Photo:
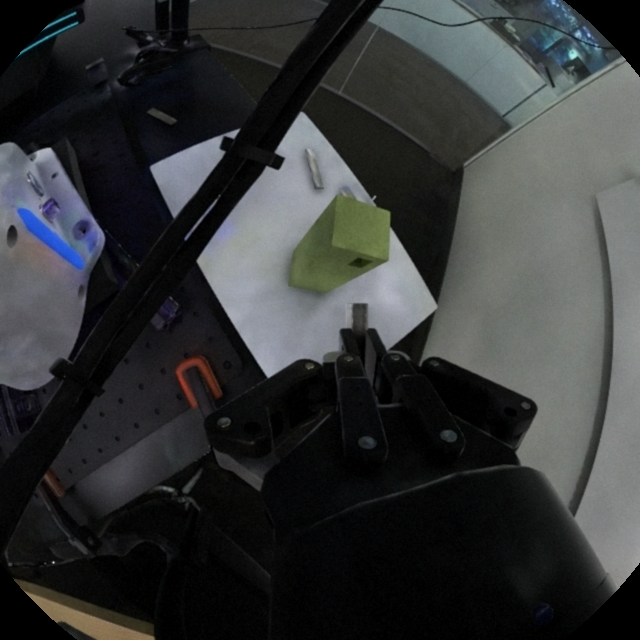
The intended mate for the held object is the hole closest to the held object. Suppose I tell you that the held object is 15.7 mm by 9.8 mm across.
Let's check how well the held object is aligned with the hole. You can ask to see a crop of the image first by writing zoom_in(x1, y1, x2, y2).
zoom_in(260, 230, 400, 370)
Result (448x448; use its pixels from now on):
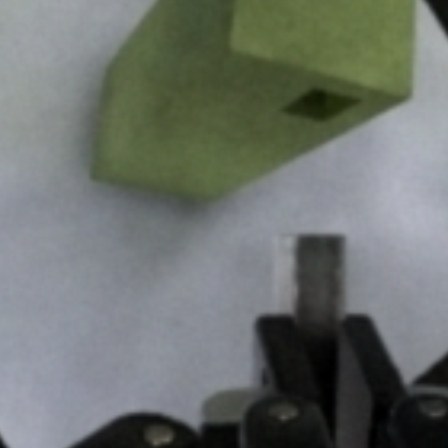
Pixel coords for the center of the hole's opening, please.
(319, 105)
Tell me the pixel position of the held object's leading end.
(309, 234)
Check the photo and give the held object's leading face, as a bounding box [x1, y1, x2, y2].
[274, 232, 346, 235]
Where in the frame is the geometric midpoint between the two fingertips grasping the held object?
(310, 359)
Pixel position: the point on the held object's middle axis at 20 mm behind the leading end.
(308, 337)
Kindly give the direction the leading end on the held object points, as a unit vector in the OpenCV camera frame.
[0.01, -1.00, -0.02]
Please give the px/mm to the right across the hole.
5.0
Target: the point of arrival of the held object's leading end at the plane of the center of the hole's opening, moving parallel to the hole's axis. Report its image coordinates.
(319, 106)
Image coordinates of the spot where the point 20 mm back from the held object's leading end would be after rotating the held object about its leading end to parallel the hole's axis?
(300, 336)
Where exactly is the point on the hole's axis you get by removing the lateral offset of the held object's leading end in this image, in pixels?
(309, 233)
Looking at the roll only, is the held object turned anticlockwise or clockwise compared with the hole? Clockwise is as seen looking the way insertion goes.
anticlockwise
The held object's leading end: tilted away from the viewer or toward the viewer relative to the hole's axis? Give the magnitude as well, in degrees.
toward, 10.4 deg
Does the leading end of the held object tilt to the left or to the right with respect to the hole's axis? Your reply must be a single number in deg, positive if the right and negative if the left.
-4.8
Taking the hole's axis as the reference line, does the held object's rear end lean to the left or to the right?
right
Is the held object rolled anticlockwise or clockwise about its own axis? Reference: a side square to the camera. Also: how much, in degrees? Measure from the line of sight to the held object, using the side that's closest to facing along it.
clockwise, 17.5 deg
